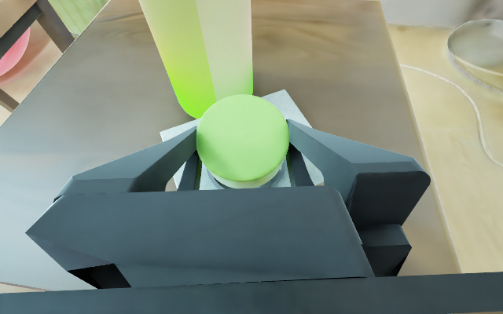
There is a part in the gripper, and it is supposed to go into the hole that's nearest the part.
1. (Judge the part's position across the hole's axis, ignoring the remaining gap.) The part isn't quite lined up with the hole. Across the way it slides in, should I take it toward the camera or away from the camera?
away

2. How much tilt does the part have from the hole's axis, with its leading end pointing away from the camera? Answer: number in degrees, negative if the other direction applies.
+11

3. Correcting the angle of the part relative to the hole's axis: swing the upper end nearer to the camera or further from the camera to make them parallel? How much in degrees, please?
further, 11 deg
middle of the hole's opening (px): (245, 160)
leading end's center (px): (244, 149)
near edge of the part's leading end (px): (247, 189)
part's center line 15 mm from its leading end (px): (242, 139)
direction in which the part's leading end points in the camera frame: [0.01, 0.31, 0.95]
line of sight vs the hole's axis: 29 deg
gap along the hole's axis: 22 mm
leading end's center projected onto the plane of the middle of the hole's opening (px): (245, 166)
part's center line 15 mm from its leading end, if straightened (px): (242, 134)
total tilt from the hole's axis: 11 deg
